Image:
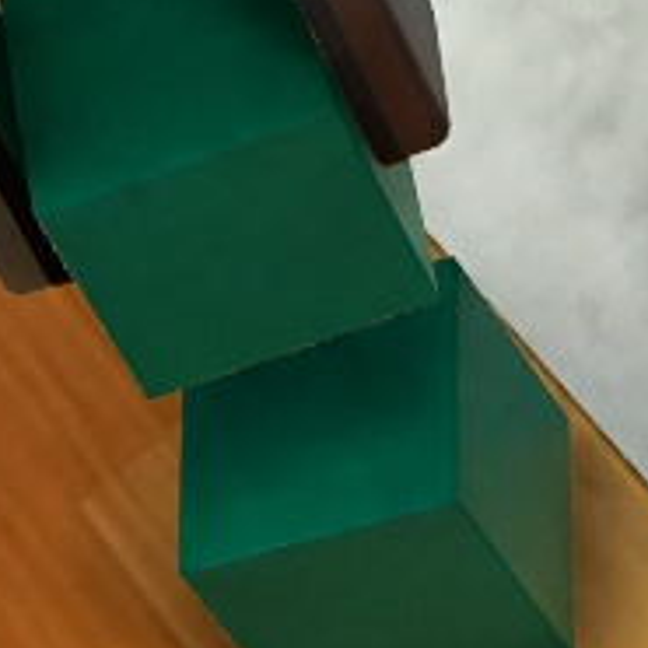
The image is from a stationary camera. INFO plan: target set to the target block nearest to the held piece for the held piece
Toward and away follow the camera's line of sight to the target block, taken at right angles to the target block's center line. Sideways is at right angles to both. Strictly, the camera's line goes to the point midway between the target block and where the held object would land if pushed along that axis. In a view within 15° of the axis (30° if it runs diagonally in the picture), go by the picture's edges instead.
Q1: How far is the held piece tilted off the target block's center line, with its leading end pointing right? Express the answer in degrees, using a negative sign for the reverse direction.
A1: -5
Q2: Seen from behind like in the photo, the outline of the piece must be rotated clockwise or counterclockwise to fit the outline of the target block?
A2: clockwise
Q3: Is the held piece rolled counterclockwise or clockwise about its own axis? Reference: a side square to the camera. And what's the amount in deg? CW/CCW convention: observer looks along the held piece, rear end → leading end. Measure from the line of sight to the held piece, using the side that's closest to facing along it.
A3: Clockwise, 14°
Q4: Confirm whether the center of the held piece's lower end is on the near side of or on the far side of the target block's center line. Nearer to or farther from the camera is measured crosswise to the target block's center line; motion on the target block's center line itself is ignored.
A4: Far side
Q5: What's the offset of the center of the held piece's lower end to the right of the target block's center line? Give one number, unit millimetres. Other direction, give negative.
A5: 6
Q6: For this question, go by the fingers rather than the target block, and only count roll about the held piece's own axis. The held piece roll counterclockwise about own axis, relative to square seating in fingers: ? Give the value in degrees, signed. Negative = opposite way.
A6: 1
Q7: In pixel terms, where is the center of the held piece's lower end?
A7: (271, 237)
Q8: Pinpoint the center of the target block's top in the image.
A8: (315, 411)
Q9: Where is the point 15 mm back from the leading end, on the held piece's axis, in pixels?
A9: (216, 139)
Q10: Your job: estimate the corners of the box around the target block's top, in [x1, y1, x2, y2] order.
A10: [172, 250, 458, 576]
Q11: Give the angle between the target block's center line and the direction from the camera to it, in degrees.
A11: 44°
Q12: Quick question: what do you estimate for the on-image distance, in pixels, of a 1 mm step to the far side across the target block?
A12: 7.6
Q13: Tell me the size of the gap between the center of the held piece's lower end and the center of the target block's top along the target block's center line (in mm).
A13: 20 mm
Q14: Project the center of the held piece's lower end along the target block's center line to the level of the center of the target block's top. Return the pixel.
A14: (360, 358)
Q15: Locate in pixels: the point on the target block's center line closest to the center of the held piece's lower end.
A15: (225, 292)
